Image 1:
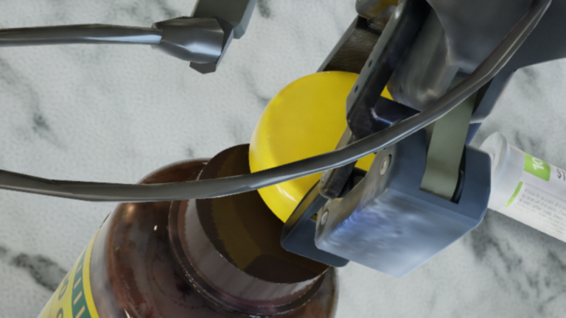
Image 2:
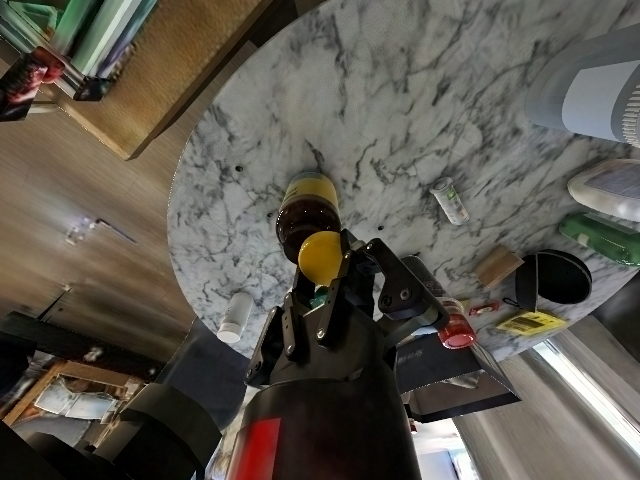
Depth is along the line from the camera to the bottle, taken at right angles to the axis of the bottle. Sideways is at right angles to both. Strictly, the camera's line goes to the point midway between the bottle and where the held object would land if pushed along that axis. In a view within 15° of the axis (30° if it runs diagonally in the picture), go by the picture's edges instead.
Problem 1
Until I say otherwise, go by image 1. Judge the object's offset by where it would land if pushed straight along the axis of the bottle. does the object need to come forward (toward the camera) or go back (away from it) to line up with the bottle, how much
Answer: forward, 21 mm
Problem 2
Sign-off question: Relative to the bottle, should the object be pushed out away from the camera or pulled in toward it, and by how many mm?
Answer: In toward the camera, 21 mm
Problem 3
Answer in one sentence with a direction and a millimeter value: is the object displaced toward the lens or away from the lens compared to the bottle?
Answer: It is displaced 21 mm away from the lens.
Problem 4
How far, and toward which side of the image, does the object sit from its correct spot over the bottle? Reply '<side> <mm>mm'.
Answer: right 7mm
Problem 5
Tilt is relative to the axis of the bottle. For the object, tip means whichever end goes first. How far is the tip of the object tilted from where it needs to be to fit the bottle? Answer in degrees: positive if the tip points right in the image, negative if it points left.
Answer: +7°
